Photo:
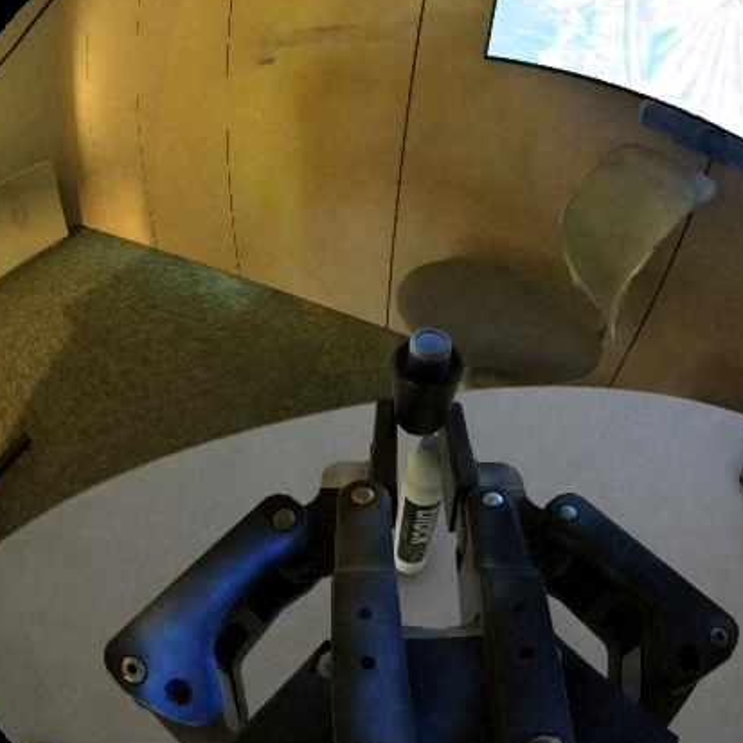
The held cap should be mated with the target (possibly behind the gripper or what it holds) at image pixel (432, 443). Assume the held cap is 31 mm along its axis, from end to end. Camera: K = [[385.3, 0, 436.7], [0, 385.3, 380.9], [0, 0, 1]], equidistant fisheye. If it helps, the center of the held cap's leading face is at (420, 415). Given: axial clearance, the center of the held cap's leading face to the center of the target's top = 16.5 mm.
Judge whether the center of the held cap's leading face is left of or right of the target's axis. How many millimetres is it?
left, 5 mm

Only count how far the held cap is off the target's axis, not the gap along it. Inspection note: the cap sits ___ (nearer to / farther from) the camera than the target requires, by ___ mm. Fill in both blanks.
Nearer to, 4 mm

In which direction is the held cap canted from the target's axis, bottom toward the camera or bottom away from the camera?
away

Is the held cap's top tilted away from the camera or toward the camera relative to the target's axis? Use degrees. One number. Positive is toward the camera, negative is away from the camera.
6
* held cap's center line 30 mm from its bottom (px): (431, 342)
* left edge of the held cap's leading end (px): (395, 411)
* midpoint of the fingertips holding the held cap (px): (417, 421)
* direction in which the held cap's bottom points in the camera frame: [-0.12, 0.66, 0.74]
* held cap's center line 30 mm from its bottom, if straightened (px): (433, 335)
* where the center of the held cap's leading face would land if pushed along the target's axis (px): (415, 448)
